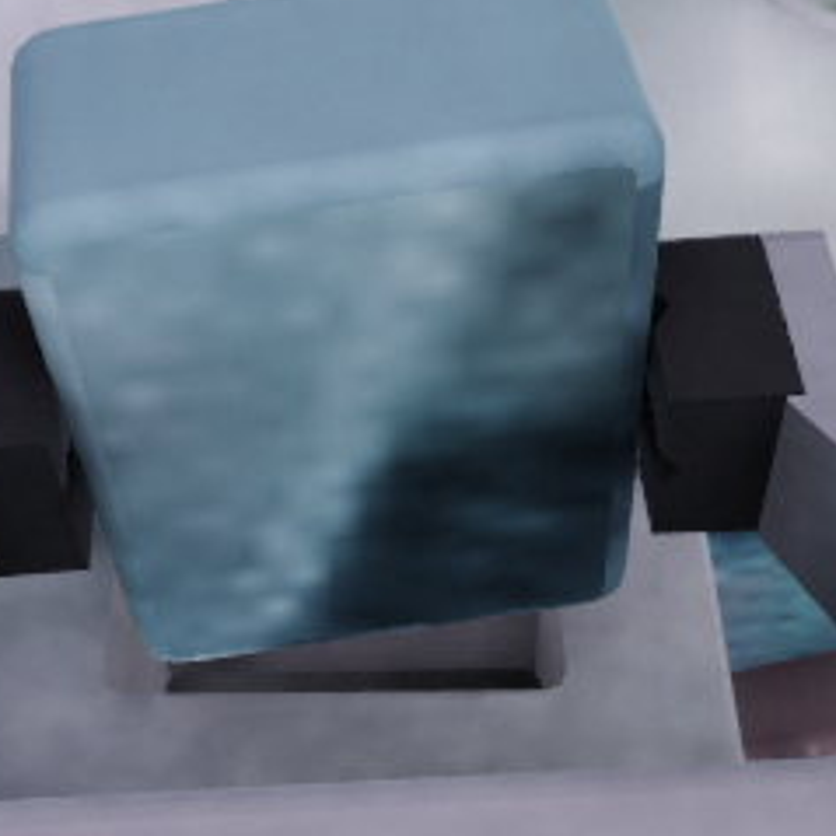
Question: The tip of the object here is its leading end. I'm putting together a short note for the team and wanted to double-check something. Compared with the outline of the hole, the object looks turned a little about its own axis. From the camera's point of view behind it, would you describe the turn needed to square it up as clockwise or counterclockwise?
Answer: Clockwise
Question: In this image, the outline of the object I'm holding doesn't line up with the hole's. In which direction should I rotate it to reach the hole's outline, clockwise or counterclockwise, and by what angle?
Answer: Clockwise, 8°.
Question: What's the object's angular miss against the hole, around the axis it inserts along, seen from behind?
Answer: 8 degrees counterclockwise
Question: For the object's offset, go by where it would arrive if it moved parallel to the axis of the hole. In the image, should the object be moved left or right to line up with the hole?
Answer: Left
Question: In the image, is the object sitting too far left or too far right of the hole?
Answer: Right
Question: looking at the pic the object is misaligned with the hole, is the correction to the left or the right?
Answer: to the left
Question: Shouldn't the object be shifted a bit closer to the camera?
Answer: No
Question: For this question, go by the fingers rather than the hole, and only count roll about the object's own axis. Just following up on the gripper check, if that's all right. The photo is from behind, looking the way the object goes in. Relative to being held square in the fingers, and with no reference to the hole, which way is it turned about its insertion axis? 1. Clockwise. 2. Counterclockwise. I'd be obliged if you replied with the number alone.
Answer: 2
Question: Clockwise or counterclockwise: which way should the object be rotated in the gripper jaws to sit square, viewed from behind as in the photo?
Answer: Clockwise
